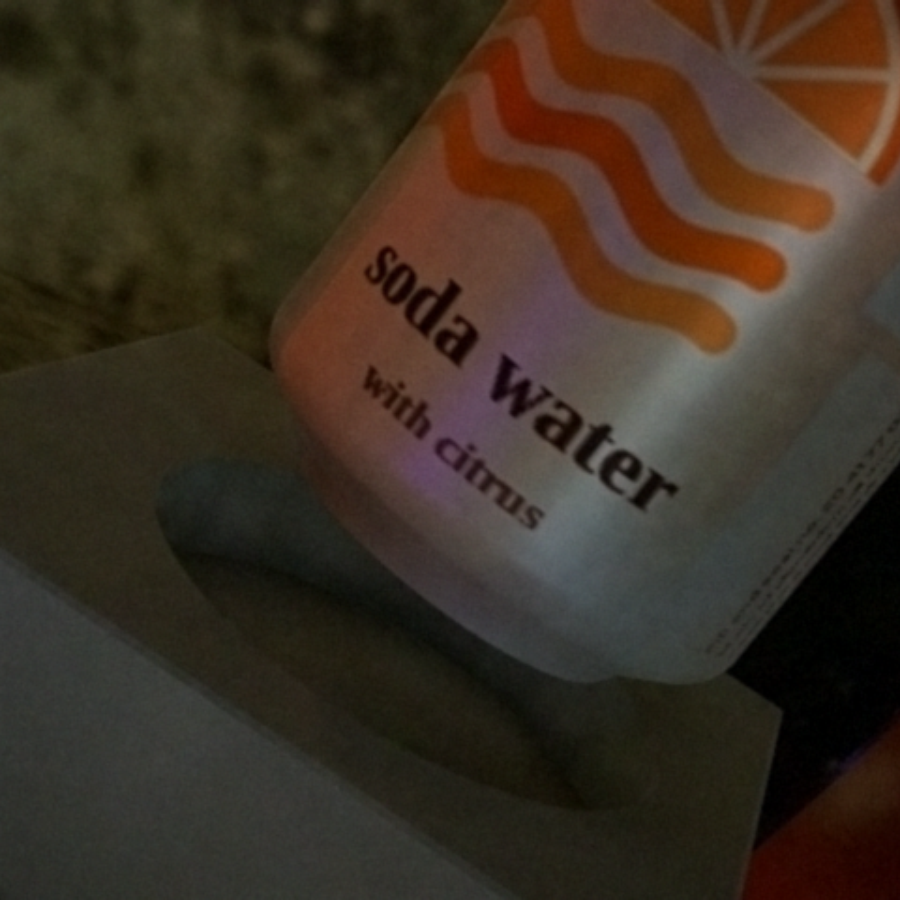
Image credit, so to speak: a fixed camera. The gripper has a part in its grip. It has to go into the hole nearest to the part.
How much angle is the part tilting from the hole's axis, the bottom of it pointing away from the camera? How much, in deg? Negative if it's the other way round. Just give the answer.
-4

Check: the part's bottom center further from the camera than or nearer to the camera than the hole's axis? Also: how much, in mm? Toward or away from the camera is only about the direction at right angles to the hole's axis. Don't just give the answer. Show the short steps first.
Bottom at (453, 555), hole at (417, 622)
Gap along the axis ≈ 12.6 mm
Pushed straight in, it lands at (398, 641)
Its miss has a component of 25.6 px nearer to the camera
Scale that way ≈ 2.87 px/mm
Offset = 25.6 / 2.87 = 8.9 mm
Final answer: Nearer, 8.9 mm

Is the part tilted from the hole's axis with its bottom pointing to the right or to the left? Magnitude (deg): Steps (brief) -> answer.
Bottom at (453, 555)
50 mm back along its center line: (719, 215)
If it were straight, that would be at (682, 190)
The difference has a component of 44.9 px to the right
At about 8.93 px/mm, that's 44.9 / 8.93 = 5.0 mm
Its back end leans asin(5.0 / 50) = 6° that way, so its bottom points to the left
Final answer: Left, 6°
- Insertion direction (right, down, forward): [-0.53, 0.82, 0.22]
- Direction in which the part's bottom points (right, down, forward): [-0.61, 0.78, 0.15]
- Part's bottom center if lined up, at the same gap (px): (469, 539)
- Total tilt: 7°
